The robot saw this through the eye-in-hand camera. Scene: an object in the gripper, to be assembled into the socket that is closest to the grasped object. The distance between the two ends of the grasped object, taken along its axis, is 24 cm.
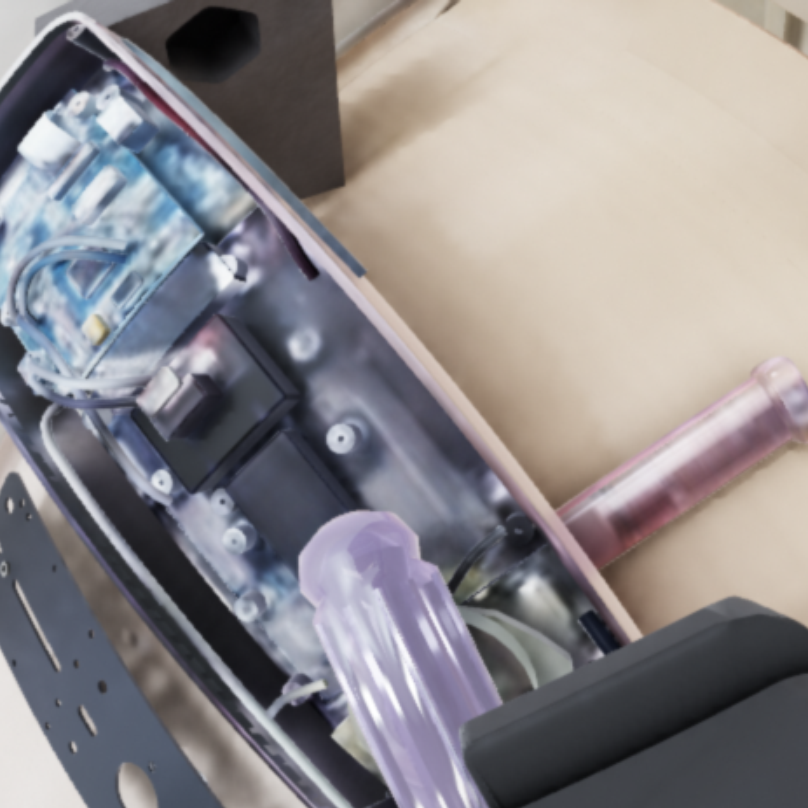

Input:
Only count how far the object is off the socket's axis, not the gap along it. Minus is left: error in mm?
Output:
-17.8 mm
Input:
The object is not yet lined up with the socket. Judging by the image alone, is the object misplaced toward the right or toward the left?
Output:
Toward the left
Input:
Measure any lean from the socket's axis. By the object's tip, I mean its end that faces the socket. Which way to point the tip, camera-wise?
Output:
Toward the camera.
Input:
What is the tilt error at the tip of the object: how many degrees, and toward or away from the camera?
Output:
2° away from the camera
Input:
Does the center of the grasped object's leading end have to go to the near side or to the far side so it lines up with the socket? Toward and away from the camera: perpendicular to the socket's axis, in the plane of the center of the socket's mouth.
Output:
Near side
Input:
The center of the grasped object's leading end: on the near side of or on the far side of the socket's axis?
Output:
Far side
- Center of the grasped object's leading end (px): [341, 525]
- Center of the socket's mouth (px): [214, 46]
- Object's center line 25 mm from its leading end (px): [400, 653]
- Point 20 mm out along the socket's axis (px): [227, 70]
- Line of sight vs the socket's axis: 27 deg
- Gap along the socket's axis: 161.6 mm
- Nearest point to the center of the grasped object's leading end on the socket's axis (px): [431, 470]
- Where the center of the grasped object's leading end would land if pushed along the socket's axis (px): [165, 86]
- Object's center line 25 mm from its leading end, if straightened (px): [399, 654]
